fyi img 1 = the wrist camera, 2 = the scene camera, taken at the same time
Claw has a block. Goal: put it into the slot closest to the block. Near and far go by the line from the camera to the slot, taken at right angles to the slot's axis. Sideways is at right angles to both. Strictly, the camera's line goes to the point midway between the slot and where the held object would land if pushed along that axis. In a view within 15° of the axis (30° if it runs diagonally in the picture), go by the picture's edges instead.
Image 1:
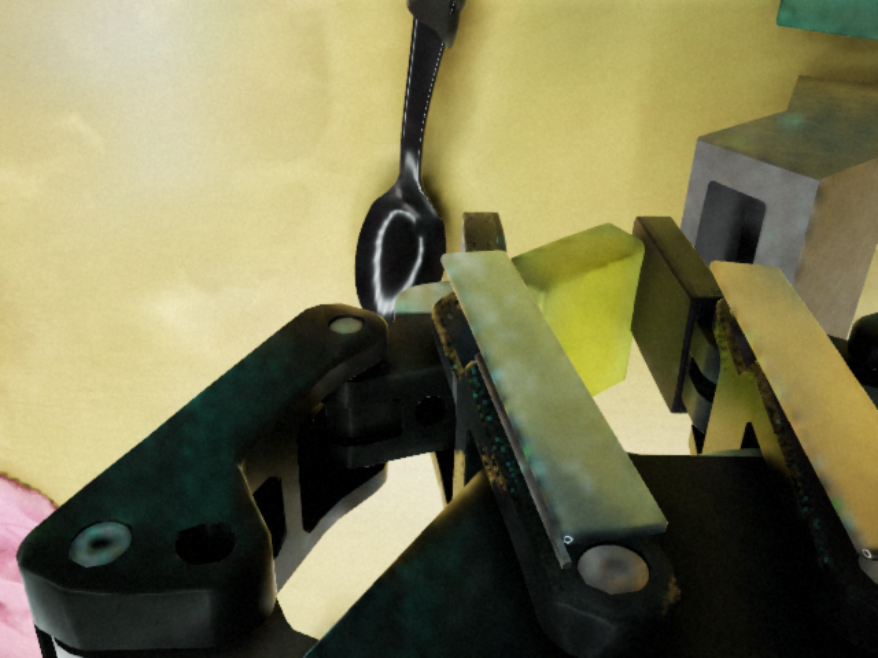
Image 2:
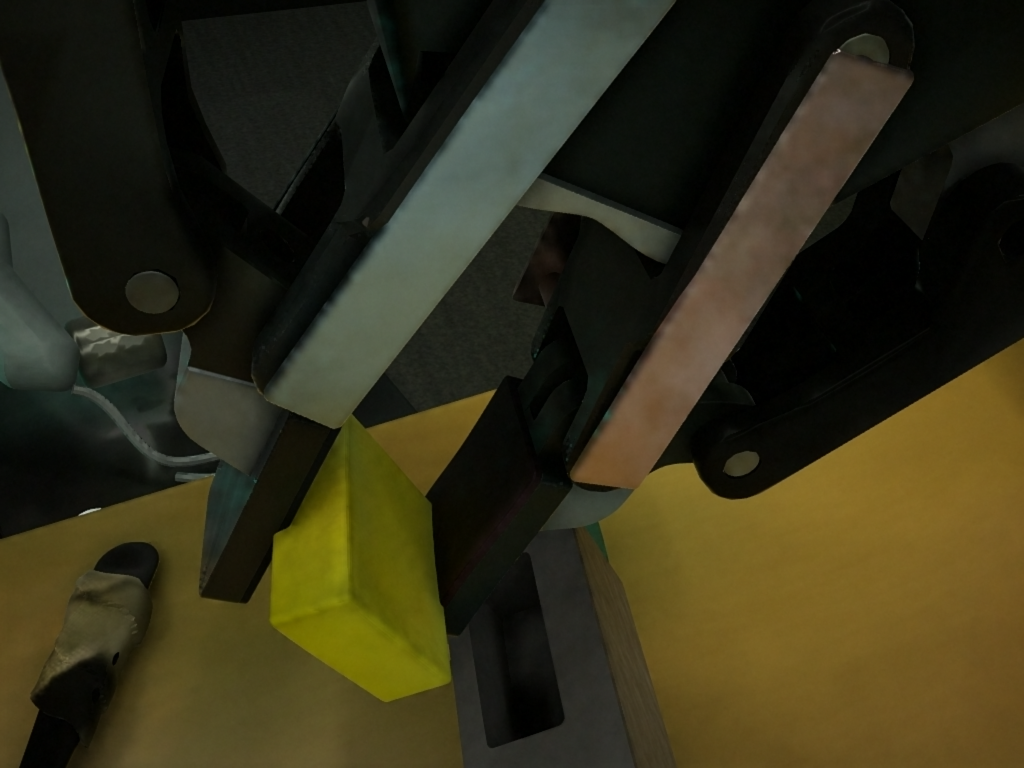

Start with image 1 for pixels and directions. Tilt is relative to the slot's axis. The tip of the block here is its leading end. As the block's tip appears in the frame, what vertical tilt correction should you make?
Tip tilted down

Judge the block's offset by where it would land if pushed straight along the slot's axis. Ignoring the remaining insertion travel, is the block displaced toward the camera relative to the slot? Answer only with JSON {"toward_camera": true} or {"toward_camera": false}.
{"toward_camera": false}

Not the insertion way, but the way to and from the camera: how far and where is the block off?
6.2 mm too far from the camera

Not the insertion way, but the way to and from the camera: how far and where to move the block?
6.2 mm closer to the camera

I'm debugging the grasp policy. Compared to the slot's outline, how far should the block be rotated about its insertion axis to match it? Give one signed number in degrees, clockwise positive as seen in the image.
-2°

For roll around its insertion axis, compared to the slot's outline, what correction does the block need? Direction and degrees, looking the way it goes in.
Counterclockwise 2°

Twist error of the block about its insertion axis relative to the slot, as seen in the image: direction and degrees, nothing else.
clockwise 2°
